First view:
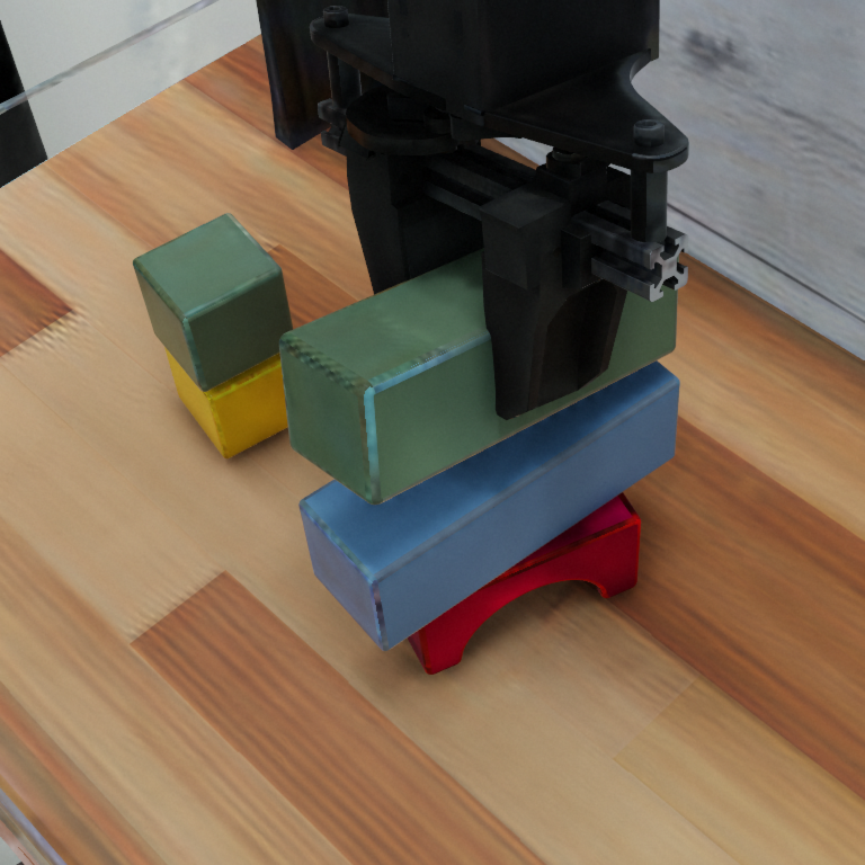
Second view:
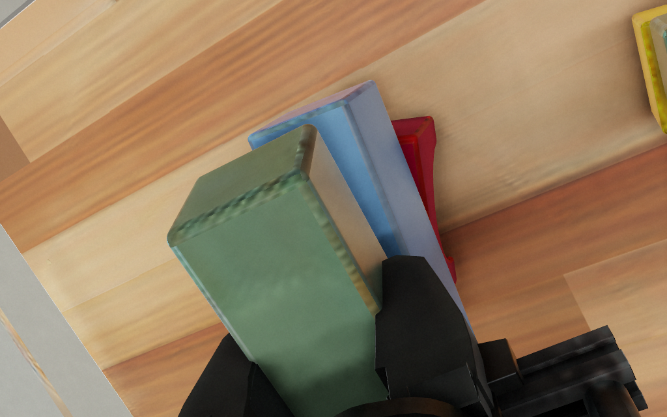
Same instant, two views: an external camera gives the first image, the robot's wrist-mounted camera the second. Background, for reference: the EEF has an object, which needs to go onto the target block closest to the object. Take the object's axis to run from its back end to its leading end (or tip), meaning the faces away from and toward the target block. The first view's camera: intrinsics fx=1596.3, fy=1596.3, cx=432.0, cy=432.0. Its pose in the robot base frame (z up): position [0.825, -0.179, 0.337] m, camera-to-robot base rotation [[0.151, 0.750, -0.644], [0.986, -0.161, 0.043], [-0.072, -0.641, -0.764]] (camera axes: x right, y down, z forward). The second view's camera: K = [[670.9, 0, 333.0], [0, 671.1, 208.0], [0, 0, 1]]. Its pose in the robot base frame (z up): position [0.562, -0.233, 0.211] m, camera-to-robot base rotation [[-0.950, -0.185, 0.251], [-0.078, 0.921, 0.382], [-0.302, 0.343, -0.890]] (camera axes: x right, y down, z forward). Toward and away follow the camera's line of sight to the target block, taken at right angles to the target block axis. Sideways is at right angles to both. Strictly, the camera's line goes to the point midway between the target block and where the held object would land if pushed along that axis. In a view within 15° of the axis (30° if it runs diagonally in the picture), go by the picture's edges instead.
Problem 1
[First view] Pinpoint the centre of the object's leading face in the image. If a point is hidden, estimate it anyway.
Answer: (490, 400)

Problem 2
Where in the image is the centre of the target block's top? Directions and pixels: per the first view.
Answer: (491, 438)

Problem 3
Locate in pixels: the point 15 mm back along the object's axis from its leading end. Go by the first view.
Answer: (487, 341)

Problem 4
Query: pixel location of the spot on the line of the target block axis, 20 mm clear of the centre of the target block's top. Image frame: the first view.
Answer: (487, 379)

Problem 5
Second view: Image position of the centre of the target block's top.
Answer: (360, 275)

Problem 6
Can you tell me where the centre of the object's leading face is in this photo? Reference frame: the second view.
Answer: (343, 300)

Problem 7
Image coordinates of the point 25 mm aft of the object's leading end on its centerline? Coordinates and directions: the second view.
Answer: (341, 366)

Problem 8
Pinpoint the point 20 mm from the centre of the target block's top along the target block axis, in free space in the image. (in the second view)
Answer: (337, 313)

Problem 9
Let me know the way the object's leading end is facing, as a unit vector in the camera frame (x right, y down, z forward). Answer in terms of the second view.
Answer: [0.03, -0.43, 0.90]

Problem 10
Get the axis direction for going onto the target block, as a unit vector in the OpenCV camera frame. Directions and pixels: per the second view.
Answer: [0.30, -0.34, 0.89]

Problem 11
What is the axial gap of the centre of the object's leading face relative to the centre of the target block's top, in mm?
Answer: 13 mm

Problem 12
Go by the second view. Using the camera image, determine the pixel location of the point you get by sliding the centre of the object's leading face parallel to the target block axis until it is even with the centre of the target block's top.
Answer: (358, 276)

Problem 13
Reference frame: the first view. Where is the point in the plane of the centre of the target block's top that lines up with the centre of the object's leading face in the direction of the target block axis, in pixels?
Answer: (492, 439)

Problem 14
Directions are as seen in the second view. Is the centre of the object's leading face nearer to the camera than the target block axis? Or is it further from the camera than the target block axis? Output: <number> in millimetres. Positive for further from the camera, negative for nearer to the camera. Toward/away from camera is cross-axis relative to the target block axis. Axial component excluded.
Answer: 0

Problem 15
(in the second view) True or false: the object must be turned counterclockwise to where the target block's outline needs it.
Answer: False

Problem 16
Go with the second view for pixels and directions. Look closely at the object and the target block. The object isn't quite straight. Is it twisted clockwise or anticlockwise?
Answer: anticlockwise

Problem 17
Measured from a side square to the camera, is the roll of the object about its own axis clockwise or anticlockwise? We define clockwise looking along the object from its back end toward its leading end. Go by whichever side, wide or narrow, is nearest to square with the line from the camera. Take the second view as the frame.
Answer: anticlockwise

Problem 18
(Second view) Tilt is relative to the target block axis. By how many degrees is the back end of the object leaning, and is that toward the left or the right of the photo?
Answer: 16°, toward the right.

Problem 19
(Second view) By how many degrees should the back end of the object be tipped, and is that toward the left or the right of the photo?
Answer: 16°, toward the left.
